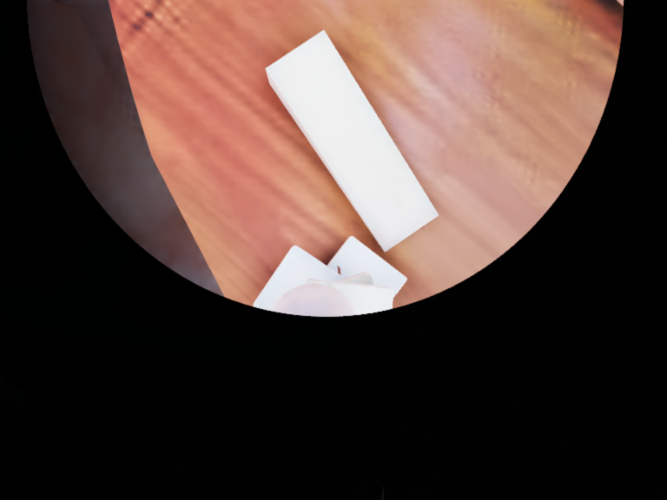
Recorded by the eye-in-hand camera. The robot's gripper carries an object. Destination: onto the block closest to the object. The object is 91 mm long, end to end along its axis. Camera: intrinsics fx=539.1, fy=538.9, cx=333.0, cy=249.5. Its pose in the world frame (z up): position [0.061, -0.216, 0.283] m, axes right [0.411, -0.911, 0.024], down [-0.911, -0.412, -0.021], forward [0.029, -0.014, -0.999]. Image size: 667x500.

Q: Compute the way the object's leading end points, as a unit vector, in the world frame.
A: [0.05, 0.03, -1.00]
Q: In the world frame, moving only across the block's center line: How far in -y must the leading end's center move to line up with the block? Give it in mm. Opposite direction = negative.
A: 9.4
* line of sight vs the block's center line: 8°
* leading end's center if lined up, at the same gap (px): (345, 330)
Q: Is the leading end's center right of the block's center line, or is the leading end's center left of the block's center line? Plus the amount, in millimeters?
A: 10.2 mm left
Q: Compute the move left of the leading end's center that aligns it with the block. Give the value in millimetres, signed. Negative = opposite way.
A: -10.2
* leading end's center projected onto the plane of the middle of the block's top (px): (314, 328)
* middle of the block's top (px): (345, 329)
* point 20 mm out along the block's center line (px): (348, 338)
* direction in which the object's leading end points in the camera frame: [-0.03, -0.04, 1.00]
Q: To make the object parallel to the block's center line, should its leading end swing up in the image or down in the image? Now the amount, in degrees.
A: 3° down
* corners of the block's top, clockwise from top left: (305, 279), (394, 288), (385, 379), (296, 370)
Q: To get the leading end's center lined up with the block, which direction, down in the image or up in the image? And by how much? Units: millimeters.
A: 0.3 mm down
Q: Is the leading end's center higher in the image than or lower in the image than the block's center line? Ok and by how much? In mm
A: 0.3 mm higher
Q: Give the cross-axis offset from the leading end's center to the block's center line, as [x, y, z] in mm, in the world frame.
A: [3.9, -9.4, 0.0]
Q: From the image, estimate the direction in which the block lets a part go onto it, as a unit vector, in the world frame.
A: [0.00, 0.00, -1.00]
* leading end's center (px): (314, 329)
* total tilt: 3°
